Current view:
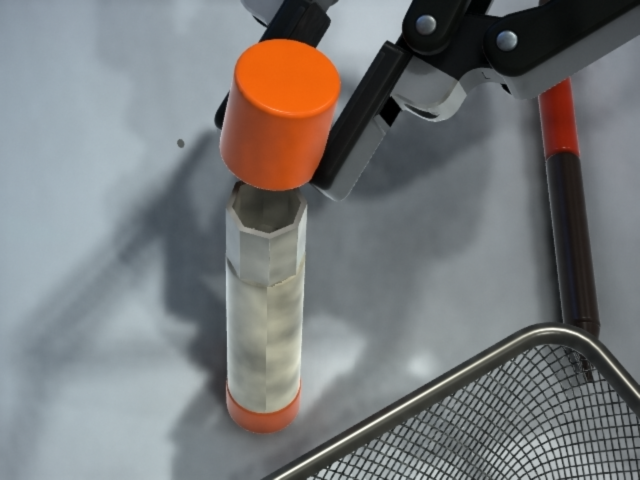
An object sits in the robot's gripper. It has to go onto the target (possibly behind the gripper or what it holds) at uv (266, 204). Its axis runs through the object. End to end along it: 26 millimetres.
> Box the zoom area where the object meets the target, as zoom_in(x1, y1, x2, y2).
zoom_in(120, 20, 410, 310)
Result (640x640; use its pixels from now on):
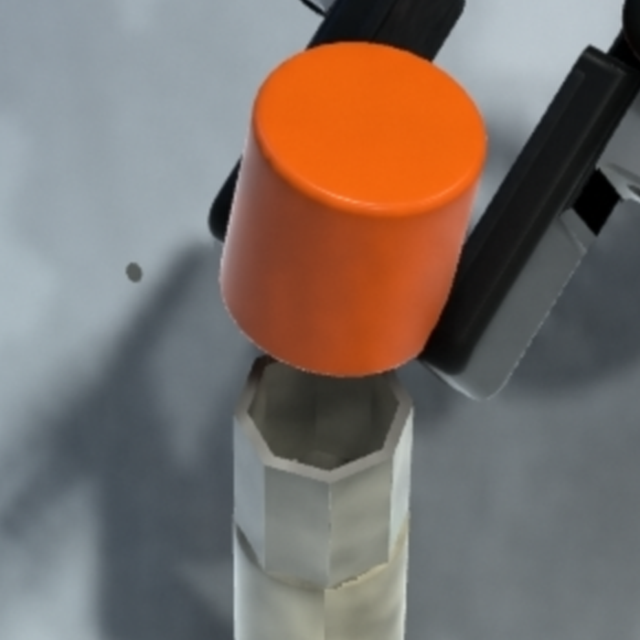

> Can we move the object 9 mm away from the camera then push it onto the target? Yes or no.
No. That move goes the wrong way. Swing the object's rear end 8 degrees left and 7 degrees towards the camera, pivoting on its bottom. Shift the object 9 mm towards the camera. Then slide it straight on.
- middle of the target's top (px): (322, 406)
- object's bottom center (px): (331, 293)
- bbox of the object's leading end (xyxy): [219, 209, 443, 381]
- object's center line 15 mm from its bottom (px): (353, 198)
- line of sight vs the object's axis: 43 degrees
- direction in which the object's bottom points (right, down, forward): [-0.17, 0.63, 0.76]
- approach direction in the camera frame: [-0.03, 0.54, 0.84]
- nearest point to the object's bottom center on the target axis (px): (323, 362)
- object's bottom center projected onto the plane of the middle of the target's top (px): (330, 338)
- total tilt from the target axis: 11 degrees
